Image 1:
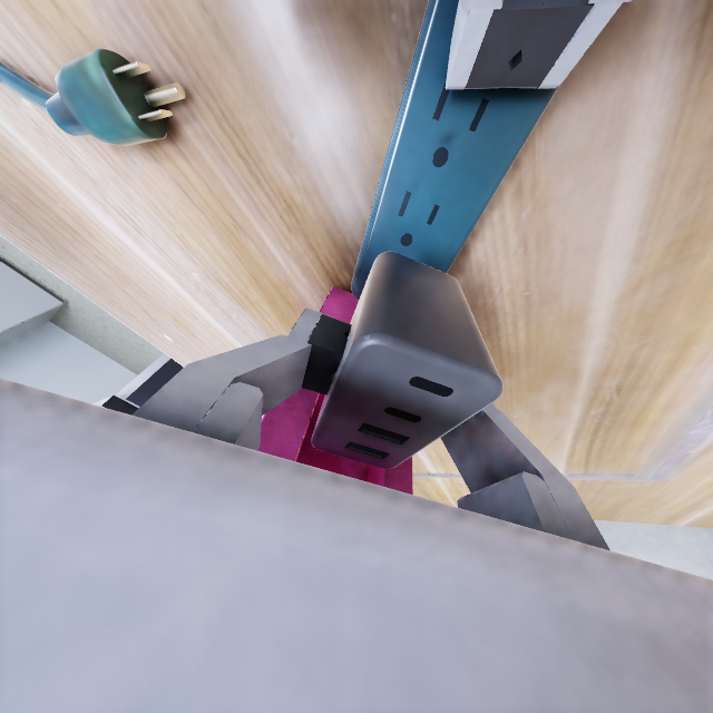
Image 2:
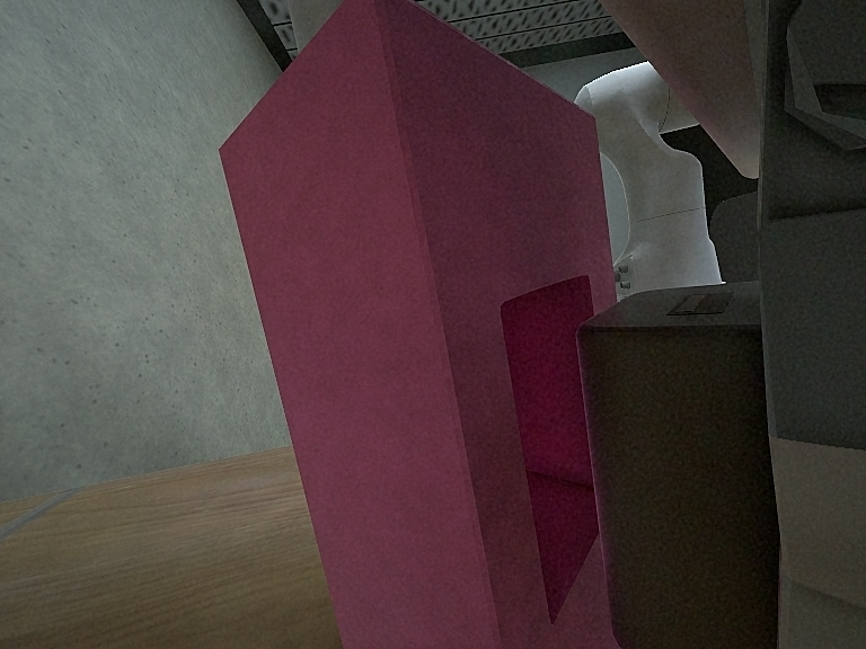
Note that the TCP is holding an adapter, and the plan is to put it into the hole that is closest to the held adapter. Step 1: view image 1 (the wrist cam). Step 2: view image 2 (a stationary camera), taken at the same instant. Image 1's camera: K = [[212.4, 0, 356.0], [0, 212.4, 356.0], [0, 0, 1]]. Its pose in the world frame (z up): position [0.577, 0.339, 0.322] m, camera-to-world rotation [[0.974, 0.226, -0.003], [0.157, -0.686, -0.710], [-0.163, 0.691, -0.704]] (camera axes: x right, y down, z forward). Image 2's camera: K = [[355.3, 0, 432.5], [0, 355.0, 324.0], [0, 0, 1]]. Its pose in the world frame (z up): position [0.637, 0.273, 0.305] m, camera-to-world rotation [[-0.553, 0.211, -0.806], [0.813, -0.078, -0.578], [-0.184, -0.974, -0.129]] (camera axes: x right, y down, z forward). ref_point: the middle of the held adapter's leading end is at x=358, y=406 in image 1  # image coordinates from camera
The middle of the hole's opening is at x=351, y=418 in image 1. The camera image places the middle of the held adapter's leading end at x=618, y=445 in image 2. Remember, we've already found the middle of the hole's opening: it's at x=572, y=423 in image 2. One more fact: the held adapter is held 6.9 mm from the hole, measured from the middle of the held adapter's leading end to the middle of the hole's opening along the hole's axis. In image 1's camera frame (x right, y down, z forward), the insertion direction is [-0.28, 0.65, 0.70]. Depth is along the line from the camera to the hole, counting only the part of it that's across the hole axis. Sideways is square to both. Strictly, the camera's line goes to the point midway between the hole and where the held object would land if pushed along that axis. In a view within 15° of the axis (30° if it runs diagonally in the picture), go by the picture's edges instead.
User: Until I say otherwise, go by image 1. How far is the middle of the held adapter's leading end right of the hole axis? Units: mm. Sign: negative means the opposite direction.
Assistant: 0.2
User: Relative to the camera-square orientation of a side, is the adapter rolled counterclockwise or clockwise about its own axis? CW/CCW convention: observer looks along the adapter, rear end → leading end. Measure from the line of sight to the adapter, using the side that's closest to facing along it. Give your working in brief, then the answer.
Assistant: Across its leading end, its midline runs from x=328, y=396 to x=388, y=416
Square to the camera, that would run from x=332, y=388 to x=386, y=425
So it's rolled about 20° counterclockwise
Answer: counterclockwise
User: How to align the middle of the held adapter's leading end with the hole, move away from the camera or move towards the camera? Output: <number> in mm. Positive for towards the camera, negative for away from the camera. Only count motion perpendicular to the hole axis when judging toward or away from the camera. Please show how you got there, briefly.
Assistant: Image 1: leading end at x=358, y=406, hole at x=351, y=418
Image 2: leading end at x=618, y=445, hole at x=572, y=423
Let g be the gap along the axis, d the offset away from image 1's camera, and s the offset to the right in image 1
s ≈ 0.2 mm
In image 1 it looks 5.5 mm out along the axis: 0.5 g + 0.86 d = 5.5
In image 2 it looks 6.5 mm out along the axis: 0.93 g + 0.06 d - 0.36 s = 6.5
Solving: g = 6.9 mm, d = 2.4 mm
Answer: 2.4
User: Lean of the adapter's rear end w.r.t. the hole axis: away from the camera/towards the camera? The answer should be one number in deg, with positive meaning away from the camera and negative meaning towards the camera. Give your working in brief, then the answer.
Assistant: If it were straight, the adapter would be seen about 34° from end-on
It's seen about 35° from end-on
Its rear end leans 35 - 34 = 1° away from the camera, so its leading end points towards the camera
Answer: 1
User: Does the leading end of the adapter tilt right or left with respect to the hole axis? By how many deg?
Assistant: 1° left
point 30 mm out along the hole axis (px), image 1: x=376, y=376
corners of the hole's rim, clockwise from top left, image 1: x=328, y=366, x=390, y=386, x=383, y=491, x=292, y=465
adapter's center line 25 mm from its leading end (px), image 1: x=383, y=369
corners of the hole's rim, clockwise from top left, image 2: x=498, y=302, x=588, y=272, x=617, y=495, x=551, y=628
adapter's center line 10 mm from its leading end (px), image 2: x=700, y=461
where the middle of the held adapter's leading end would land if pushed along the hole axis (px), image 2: x=572, y=437
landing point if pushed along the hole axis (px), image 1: x=354, y=414
